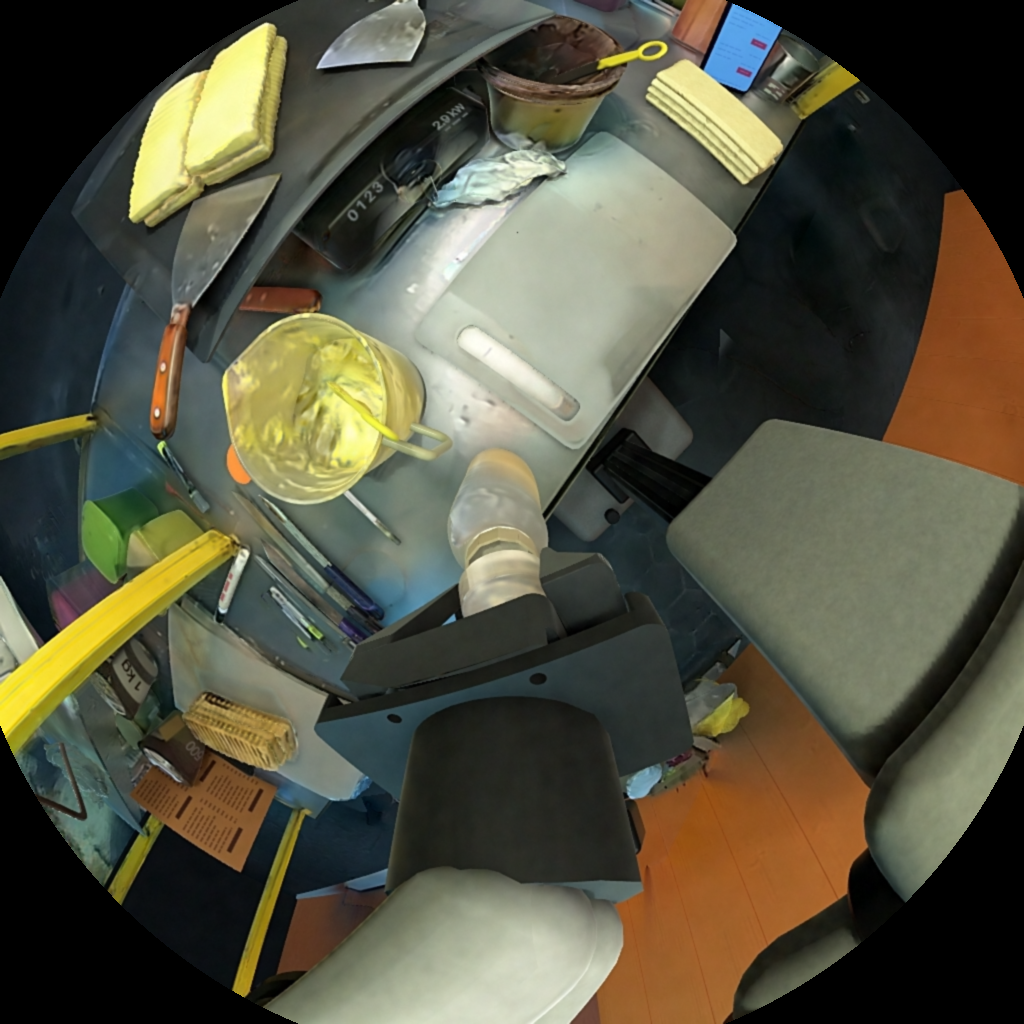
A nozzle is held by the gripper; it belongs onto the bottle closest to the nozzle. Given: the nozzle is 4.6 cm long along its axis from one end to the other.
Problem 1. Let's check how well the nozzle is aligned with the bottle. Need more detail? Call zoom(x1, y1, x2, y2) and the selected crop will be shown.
zoom(440, 520, 590, 670)
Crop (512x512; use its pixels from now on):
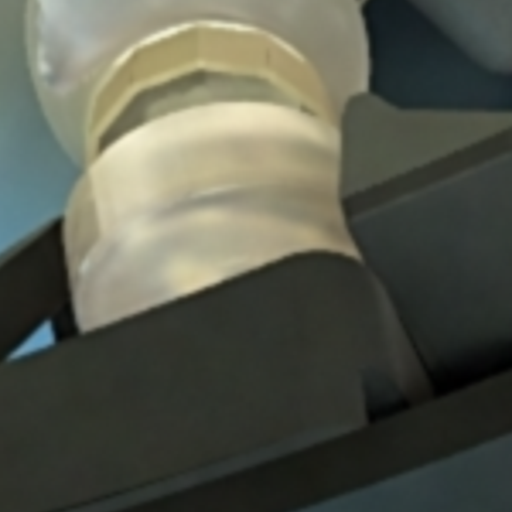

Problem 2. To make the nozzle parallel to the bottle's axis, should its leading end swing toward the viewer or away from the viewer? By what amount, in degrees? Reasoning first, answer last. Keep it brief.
Leading end at [217, 211]
10 mm back along its center line: [226, 265]
If it were straight, that would be at [218, 246]
The difference has a component of 21.3 px away from the viewer
At about 6.42 px/mm, that's 21.3 / 6.42 = 3.3 mm
Its rear end leans asin(3.3 / 10) = 19° that way, so its leading end points toward the viewer
=> Away, 19°

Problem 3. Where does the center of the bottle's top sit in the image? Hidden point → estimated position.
[214, 184]

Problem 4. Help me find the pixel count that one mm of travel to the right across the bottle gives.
6.9

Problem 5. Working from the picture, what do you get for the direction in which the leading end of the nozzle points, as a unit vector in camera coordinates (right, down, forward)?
[-0.13, -0.60, 0.79]

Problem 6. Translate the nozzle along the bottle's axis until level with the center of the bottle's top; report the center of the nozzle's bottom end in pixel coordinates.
[217, 185]
